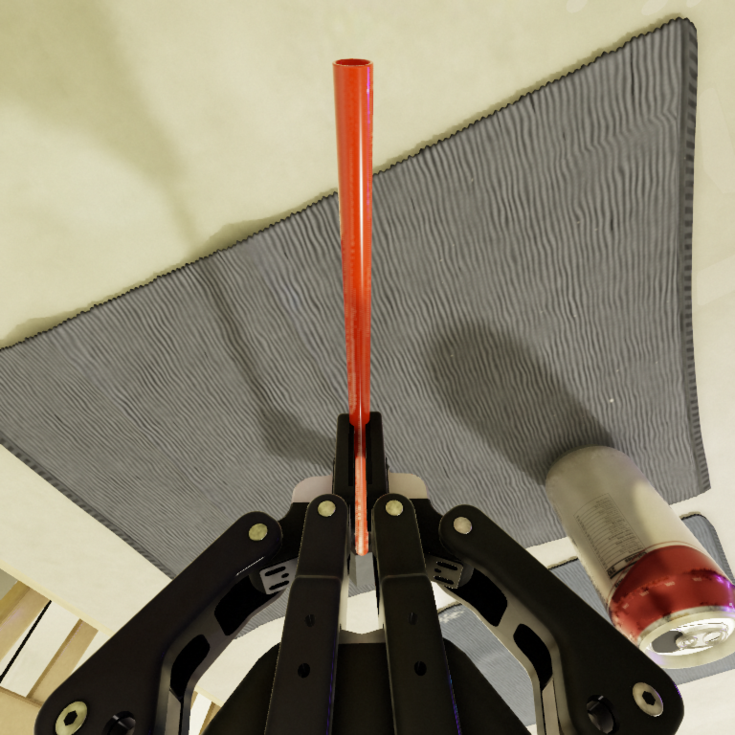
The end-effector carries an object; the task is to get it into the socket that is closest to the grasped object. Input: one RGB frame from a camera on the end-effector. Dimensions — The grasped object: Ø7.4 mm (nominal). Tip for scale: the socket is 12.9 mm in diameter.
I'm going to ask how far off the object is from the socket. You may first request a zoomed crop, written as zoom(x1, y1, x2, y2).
zoom(330, 500, 430, 600)
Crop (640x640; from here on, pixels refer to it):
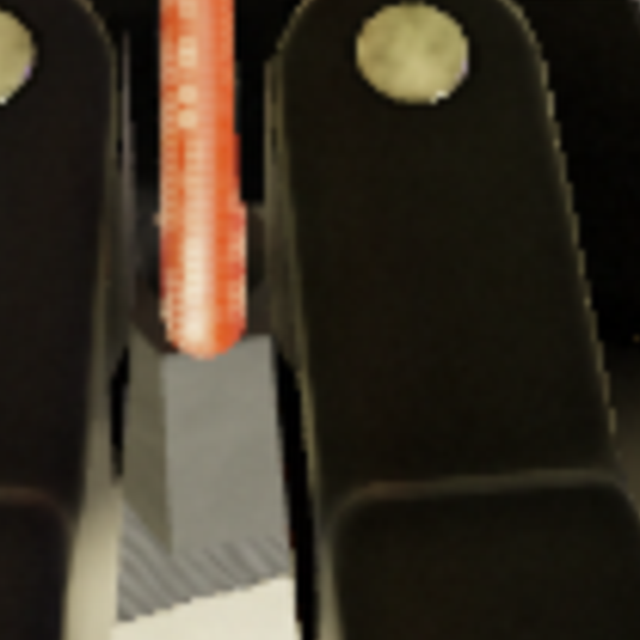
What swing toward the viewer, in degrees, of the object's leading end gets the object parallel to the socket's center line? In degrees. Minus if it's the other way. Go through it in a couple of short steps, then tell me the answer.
If it were straight, the object would be seen about 35° from end-on
It's seen about 20° from end-on
Its rear end leans 35 - 20 = 15° toward the viewer, so its leading end points away from the viewer
Answer: 15
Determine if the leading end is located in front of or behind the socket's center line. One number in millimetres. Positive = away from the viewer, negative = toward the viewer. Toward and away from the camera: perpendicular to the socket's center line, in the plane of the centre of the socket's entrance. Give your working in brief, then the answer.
Leading end at [204, 315], socket at [203, 250]
Gap along the axis ≈ 3.4 mm
Pushed straight in, it lands at [205, 337]
Its miss has a component of 87.8 px toward the viewer
Scale that way ≈ 9.55 px/mm
Offset = 87.8 / 9.55 = 9.2 mm
Answer: -9.2
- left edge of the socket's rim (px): [135, 253]
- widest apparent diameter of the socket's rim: 137 px
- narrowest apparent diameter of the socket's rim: 118 px
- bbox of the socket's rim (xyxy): [135, 191, 272, 310]
